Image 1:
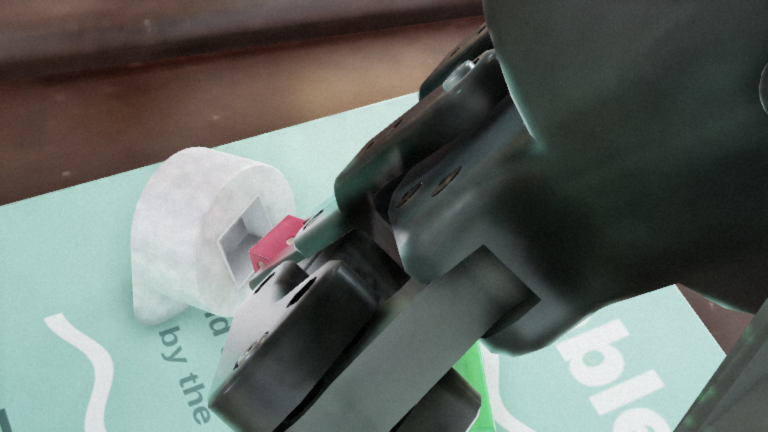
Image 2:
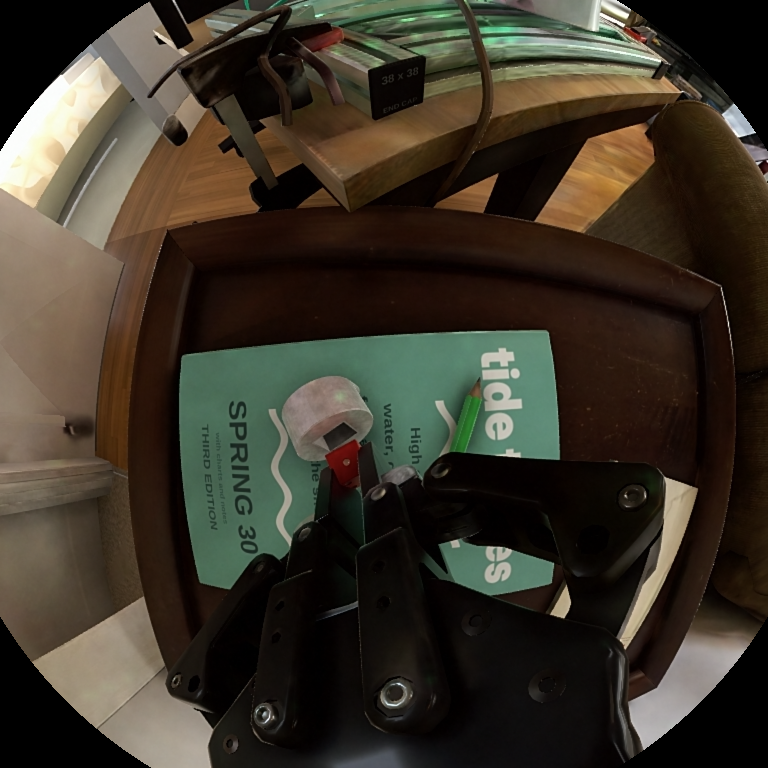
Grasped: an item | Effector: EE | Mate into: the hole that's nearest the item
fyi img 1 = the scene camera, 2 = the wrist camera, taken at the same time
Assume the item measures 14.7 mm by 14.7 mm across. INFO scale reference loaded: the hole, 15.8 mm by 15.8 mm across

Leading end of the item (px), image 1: (274, 255)
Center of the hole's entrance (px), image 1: (248, 241)
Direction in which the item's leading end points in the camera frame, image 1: [-0.81, -0.26, 0.52]
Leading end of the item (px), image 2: (345, 452)
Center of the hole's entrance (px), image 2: (336, 437)
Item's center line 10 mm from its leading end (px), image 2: (354, 471)
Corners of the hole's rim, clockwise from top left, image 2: (313, 442), (343, 421), (357, 432), (330, 451)
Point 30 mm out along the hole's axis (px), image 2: (368, 495)
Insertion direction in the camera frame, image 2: [-0.49, -0.70, 0.51]
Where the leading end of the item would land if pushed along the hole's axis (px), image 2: (338, 439)
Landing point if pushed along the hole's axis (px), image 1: (250, 248)
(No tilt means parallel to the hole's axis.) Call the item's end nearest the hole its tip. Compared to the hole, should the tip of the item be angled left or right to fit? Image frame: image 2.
Left.
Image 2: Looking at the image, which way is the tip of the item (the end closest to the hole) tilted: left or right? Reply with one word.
right
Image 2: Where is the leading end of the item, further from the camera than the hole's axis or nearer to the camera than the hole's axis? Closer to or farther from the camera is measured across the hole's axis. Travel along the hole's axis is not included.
Further
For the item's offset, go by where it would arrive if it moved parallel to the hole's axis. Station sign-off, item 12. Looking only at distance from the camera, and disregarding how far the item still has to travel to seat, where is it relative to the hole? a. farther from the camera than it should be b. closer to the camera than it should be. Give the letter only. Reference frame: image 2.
a
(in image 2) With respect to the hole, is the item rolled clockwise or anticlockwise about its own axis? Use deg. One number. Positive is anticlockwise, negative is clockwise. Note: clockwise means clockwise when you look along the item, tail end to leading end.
-6
